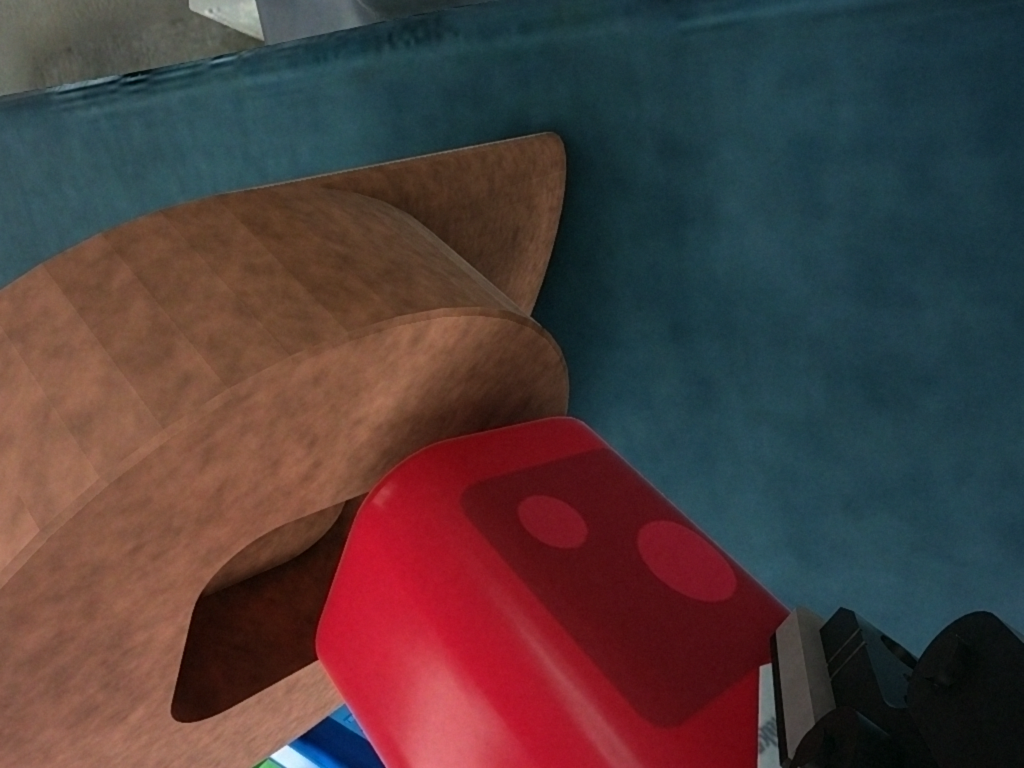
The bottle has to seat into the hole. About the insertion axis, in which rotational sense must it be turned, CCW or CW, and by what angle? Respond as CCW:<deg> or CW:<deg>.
CCW:2
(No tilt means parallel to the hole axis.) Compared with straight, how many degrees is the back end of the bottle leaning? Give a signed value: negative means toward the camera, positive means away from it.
-6°
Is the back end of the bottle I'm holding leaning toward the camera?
Yes.
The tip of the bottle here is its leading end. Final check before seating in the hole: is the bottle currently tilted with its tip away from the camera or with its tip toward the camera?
It is tilted with its tip 6° away from the camera.
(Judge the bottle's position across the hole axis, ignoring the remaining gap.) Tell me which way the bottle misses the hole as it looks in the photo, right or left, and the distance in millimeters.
Right, 29 millimeters
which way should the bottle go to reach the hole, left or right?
left
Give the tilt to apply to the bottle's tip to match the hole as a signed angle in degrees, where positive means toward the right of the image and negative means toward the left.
-2°
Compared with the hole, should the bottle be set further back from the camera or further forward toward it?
Further back
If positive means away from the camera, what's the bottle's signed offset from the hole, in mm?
-5 mm
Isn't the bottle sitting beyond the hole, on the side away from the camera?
No
